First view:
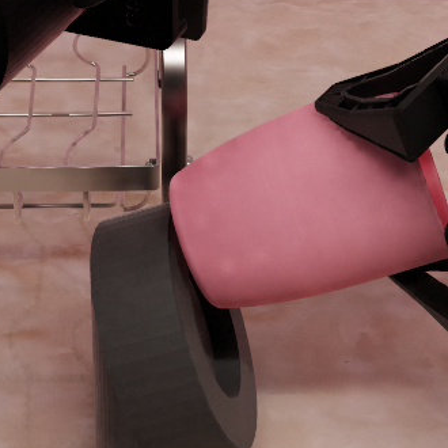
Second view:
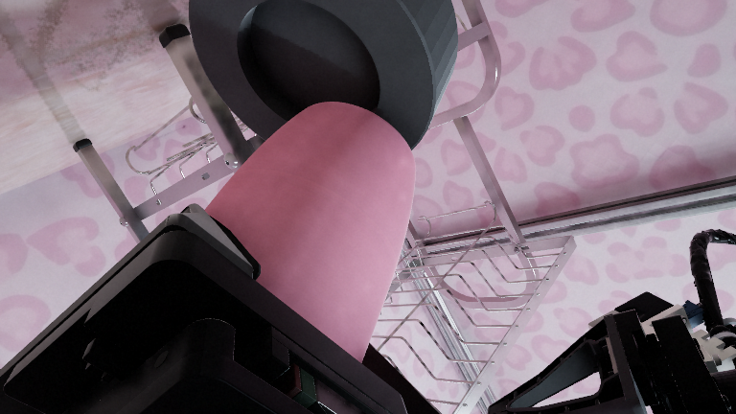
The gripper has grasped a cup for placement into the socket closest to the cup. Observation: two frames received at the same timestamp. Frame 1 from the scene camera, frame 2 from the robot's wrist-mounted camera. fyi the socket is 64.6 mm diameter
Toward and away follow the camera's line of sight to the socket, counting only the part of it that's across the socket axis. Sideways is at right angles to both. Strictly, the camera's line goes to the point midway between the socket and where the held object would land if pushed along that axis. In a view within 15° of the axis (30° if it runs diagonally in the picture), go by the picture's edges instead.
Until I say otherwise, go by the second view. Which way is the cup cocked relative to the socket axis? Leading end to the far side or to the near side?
near side
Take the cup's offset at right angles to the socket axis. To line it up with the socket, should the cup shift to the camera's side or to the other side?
the camera's side
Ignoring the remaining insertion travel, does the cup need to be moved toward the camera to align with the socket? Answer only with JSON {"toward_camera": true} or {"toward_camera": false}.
{"toward_camera": true}
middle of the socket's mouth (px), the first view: (215, 324)
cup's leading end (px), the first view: (192, 243)
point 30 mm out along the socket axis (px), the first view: (283, 307)
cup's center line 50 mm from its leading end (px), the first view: (306, 204)
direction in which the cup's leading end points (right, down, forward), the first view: [-0.93, 0.31, 0.19]
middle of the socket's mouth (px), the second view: (306, 74)
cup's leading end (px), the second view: (356, 148)
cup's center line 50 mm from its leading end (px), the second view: (307, 236)
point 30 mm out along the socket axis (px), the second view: (273, 118)
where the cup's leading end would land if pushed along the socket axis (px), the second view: (359, 143)
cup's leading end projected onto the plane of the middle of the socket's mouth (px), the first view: (184, 245)
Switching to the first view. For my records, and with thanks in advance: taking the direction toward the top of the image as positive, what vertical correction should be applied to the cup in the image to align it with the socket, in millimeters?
-35.1 mm
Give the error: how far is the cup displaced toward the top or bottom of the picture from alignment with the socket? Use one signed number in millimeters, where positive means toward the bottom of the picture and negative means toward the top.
-35.1 mm
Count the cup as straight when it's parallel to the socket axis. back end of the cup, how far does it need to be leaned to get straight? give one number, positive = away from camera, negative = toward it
-2.2°
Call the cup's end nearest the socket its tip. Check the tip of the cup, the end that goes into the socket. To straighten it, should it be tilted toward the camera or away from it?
Away from it
